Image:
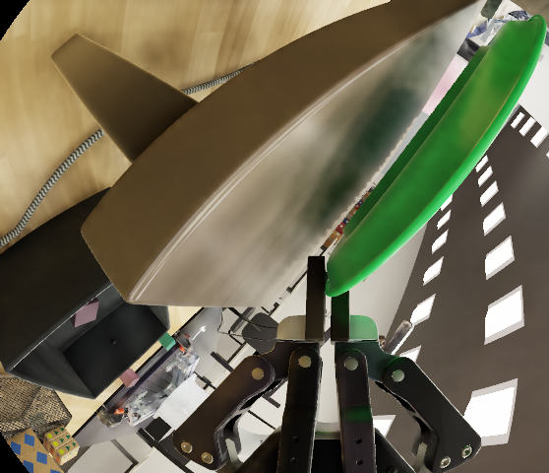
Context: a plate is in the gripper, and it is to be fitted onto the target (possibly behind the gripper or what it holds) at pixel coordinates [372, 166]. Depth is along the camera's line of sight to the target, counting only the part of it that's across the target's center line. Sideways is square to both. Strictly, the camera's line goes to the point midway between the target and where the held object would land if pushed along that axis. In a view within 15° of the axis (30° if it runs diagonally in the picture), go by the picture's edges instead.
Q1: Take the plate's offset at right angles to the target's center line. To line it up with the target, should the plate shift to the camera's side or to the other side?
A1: the other side

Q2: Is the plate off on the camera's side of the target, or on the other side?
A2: the camera's side

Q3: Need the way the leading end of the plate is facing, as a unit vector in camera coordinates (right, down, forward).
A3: [-0.78, -0.62, 0.07]

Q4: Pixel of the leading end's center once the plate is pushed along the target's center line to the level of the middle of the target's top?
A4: [396, 126]

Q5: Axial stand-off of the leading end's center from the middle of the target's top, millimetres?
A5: 10.0 mm

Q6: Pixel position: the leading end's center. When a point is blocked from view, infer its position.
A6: [412, 138]

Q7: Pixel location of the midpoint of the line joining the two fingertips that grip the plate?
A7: [328, 267]

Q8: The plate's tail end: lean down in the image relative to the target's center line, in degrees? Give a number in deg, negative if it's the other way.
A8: 1

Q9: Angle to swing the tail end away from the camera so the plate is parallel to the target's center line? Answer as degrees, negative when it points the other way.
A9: -2

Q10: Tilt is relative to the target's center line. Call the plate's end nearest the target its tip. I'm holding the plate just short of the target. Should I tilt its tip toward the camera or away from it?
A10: Away from the camera.

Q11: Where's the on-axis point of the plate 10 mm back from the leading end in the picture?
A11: [427, 150]
